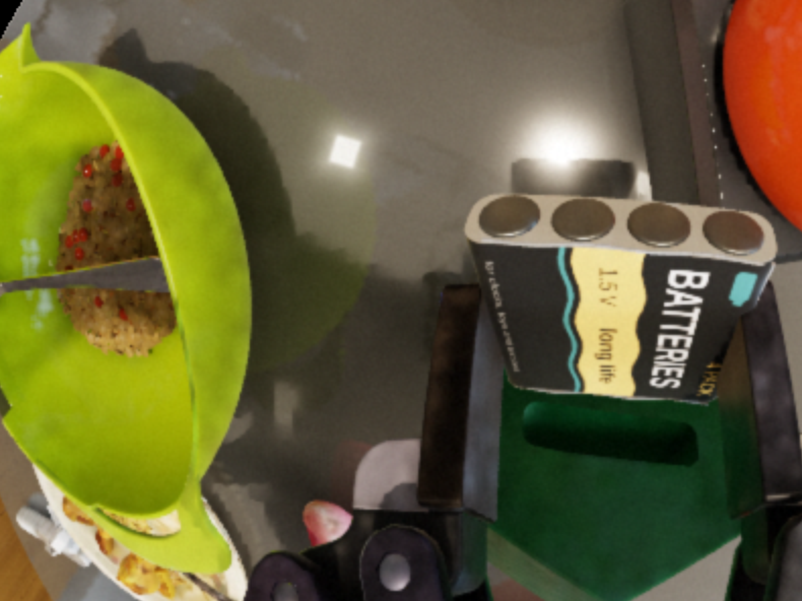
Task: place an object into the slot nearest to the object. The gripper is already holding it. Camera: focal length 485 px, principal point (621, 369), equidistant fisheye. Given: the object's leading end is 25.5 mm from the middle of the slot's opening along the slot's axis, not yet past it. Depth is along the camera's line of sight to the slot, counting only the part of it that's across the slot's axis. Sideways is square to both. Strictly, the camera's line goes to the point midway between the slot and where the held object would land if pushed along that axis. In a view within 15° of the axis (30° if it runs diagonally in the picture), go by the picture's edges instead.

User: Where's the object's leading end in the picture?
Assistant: (613, 375)
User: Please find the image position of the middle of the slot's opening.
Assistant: (614, 434)
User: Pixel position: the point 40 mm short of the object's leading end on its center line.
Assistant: (620, 234)
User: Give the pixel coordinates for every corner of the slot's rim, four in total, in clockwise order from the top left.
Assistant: (525, 399), (695, 423), (699, 467), (520, 446)
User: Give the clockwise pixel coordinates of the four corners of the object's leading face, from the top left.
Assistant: (514, 346), (717, 361), (719, 407), (504, 390)
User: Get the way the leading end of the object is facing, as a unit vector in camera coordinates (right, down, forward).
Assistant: [-0.04, 0.52, 0.85]
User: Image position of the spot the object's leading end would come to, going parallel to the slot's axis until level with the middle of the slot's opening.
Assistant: (587, 431)
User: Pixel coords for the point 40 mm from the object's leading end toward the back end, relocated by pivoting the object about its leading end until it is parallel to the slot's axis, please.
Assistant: (683, 230)
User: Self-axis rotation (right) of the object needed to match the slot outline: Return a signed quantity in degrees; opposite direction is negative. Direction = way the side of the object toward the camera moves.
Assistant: 4
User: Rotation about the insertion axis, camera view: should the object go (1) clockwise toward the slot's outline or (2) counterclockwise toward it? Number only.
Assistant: 2
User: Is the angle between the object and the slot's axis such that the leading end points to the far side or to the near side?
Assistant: far side
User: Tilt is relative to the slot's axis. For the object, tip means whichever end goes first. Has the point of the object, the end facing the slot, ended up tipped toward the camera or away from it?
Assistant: Away from it
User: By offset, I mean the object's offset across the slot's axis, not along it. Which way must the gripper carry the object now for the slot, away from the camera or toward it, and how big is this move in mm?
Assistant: Away from the camera, 3 mm.
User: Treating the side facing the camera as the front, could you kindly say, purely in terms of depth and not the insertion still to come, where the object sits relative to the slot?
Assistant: In front of it
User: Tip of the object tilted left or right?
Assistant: Right
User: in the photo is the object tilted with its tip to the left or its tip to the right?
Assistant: right
